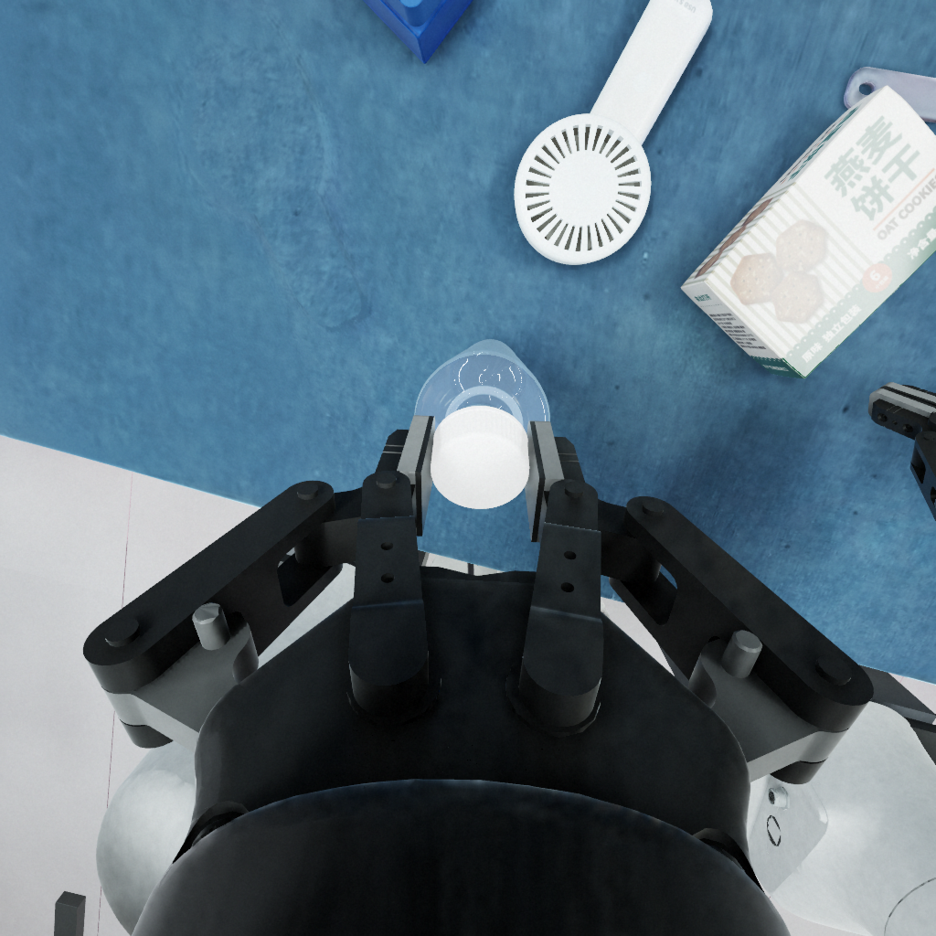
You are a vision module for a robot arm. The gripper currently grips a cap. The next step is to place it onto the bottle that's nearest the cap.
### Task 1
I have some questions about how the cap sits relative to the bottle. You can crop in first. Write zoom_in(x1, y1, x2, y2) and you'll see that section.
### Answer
zoom_in(390, 320, 580, 510)
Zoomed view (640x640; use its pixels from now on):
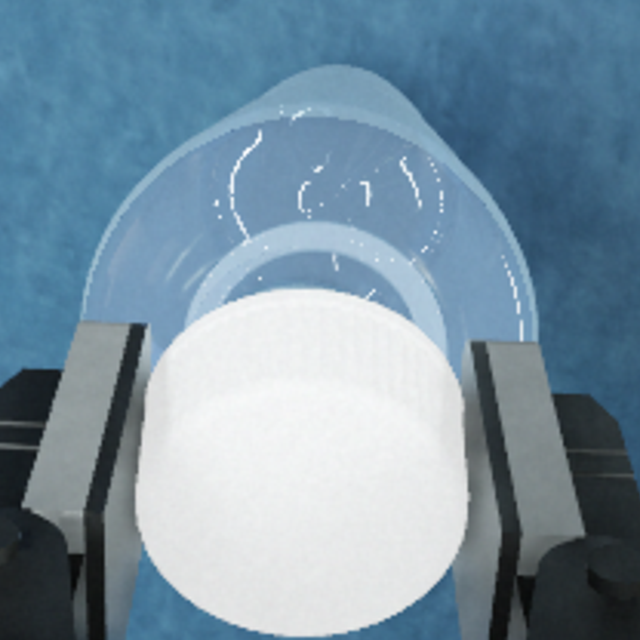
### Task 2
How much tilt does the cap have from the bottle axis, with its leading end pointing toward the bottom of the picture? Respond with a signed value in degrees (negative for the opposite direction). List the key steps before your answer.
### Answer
Leading end at (303, 425)
10 mm back along its center line: (301, 488)
If it were straight, that would be at (299, 449)
The difference has a component of 41.3 px toward the bottom of the picture
At about 10.28 px/mm, that's 41.3 / 10.28 = 4.0 mm
Its back end leans asin(4.0 / 10) = 24° that way, so its leading end points toward the top of the picture
Final answer: -24
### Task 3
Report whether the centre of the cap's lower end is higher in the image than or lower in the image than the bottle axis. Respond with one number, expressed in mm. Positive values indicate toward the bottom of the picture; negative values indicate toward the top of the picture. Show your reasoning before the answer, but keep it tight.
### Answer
Leading end at (303, 425), bottle at (313, 357)
Gap along the axis ≈ 34.0 mm
Pushed straight on, it lands at (311, 361)
Its miss has a component of 3.9 px toward the bottom of the picture
Scale that way ≈ 8.34 px/mm
Offset = 3.9 / 8.34 = 0.5 mm
Final answer: 0.5
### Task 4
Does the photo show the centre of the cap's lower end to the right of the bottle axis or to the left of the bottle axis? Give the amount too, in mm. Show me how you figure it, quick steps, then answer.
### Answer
Leading end at (303, 425), bottle at (313, 357)
Gap along the axis ≈ 34.0 mm
Pushed straight on, it lands at (311, 361)
Its miss has a component of 2.2 px left
Scale that way ≈ 8.46 px/mm
Offset = 2.2 / 8.46 = 0.3 mm
Final answer: left, 0.3 mm
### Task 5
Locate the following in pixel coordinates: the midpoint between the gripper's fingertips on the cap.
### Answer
(302, 448)
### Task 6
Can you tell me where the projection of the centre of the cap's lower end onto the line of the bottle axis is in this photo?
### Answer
(305, 420)
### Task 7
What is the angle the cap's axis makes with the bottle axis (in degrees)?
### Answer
24°
